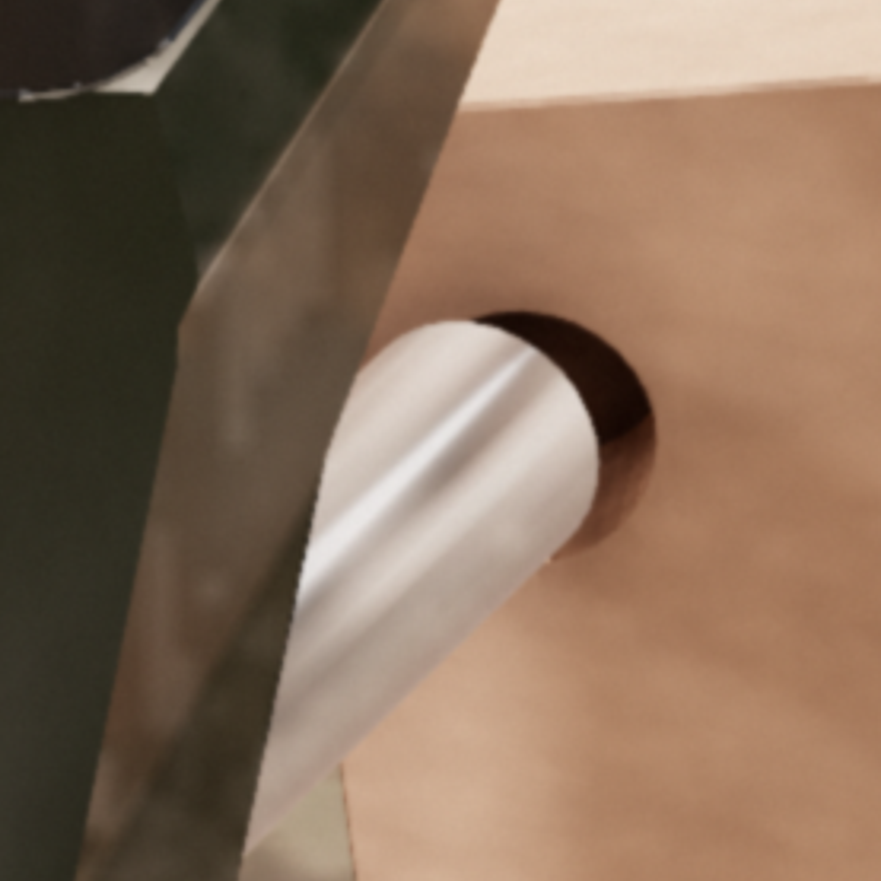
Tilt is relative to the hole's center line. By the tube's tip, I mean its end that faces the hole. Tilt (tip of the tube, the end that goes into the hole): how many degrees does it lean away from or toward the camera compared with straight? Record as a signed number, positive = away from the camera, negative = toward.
-7.2°
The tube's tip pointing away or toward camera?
toward
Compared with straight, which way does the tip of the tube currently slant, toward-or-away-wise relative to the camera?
Toward the camera
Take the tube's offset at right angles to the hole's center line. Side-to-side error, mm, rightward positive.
-3.3 mm
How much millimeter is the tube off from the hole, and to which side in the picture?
3.3 mm to the left
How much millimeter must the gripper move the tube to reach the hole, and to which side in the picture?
3.3 mm to the right
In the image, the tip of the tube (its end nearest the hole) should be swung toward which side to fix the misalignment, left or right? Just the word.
left
